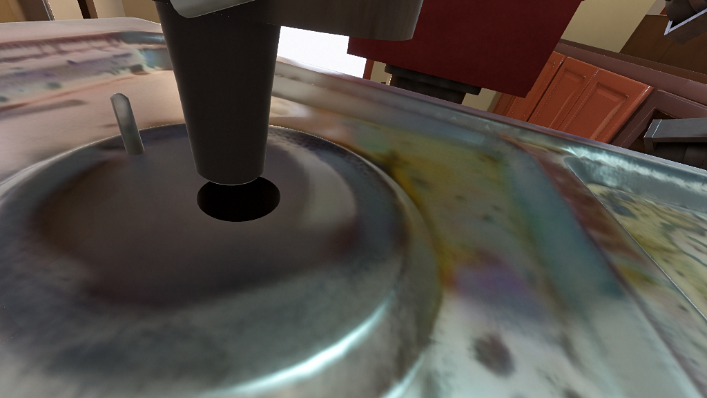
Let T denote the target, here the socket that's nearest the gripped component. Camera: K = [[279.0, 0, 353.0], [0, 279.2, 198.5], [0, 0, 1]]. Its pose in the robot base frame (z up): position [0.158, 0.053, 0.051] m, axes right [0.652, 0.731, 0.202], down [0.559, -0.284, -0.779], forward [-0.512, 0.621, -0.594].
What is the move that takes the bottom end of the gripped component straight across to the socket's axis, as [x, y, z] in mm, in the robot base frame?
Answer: [-4.0, 3.5, 0.0]
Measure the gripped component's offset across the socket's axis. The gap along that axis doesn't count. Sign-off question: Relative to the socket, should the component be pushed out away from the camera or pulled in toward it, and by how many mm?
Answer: Out away from the camera, 5.1 mm
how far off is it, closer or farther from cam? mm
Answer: closer, 5.1 mm
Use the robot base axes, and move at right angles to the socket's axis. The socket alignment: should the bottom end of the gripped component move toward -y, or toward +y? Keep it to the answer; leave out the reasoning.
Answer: +y
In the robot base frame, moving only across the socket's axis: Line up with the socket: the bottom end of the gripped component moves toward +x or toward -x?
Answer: -x
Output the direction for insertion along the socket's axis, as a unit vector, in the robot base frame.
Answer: [0.00, 0.00, -1.00]
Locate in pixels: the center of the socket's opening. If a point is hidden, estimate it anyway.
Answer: (240, 195)
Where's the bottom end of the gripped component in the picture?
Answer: (231, 168)
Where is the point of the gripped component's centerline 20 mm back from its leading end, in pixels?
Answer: (227, 81)
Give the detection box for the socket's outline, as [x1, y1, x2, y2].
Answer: [196, 173, 280, 221]
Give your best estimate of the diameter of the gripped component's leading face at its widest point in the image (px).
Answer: 69 px
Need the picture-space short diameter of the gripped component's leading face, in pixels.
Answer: 35 px
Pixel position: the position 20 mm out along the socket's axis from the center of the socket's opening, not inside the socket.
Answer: (237, 127)
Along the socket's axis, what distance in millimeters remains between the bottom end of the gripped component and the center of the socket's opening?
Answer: 12.0 mm
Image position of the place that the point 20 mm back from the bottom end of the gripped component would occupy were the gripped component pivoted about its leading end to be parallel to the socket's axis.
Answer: (225, 81)
